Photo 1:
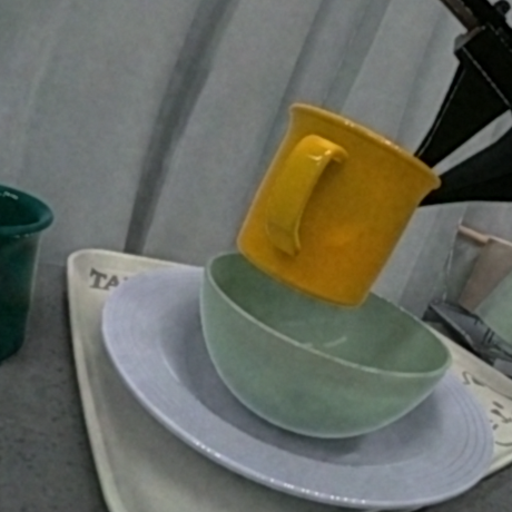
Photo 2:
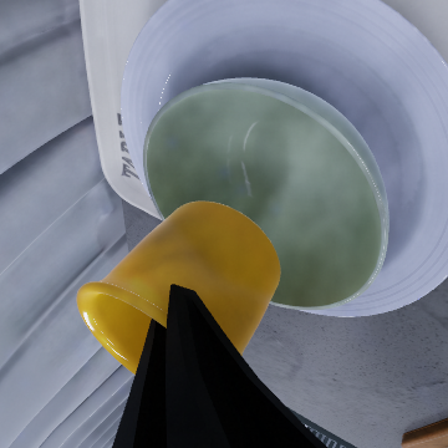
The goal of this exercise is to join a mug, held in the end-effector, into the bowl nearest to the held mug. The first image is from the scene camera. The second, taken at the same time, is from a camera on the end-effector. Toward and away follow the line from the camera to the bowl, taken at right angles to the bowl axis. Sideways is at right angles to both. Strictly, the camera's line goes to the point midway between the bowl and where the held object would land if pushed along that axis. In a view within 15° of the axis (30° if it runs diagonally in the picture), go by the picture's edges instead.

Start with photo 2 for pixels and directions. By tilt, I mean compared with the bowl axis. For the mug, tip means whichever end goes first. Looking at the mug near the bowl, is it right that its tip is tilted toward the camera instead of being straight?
No

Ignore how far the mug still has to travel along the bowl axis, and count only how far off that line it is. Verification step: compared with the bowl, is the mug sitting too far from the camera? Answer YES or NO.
YES

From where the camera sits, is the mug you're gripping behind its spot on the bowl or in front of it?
Behind
